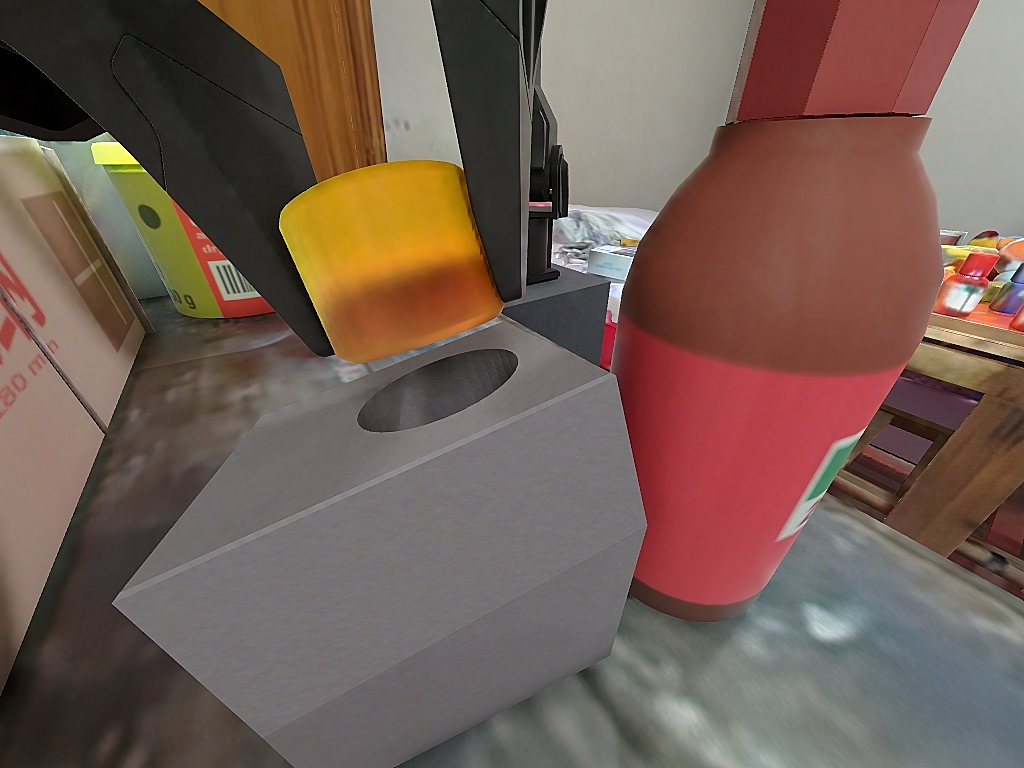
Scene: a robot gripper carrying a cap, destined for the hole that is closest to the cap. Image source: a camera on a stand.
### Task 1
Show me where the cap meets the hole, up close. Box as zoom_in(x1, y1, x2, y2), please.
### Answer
zoom_in(200, 190, 580, 570)
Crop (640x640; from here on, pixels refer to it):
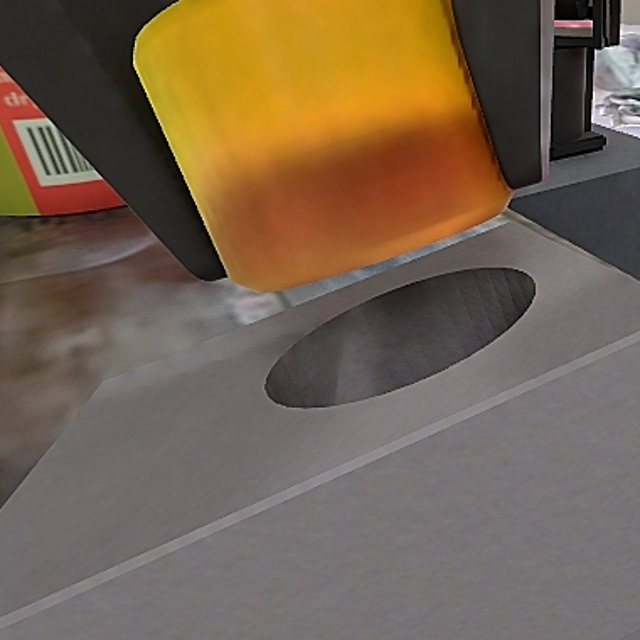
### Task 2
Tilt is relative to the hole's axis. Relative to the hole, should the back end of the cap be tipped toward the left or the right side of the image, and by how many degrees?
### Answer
Toward the left side, 2.3 degrees
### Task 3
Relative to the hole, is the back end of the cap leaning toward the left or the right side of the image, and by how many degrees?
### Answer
Toward the right side, 2.3 degrees
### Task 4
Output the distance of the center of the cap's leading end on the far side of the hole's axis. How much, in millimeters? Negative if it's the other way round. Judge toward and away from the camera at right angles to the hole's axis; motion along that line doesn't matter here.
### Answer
-1
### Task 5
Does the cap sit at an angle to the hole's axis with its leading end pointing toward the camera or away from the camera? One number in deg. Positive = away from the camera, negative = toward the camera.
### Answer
-7.3
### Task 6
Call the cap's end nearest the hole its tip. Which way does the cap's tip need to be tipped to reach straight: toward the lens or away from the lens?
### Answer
Away from the lens, by 7.3°.
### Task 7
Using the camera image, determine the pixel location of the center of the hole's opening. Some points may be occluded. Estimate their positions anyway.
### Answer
(402, 326)
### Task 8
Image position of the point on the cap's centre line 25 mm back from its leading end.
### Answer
(303, 26)
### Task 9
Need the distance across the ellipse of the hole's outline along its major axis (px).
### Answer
290 px
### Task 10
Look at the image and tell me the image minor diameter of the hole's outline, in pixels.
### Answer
94 px
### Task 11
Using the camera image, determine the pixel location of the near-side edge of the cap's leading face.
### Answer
(393, 259)
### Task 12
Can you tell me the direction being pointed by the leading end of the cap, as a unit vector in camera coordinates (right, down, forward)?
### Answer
[0.29, 0.92, 0.26]
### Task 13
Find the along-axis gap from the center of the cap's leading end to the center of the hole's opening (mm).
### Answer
10 mm
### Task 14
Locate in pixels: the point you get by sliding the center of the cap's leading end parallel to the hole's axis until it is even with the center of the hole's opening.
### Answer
(416, 322)
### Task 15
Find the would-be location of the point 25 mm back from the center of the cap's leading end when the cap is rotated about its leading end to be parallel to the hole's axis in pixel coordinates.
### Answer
(291, 22)
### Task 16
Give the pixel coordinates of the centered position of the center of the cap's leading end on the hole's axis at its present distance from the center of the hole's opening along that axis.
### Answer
(370, 251)
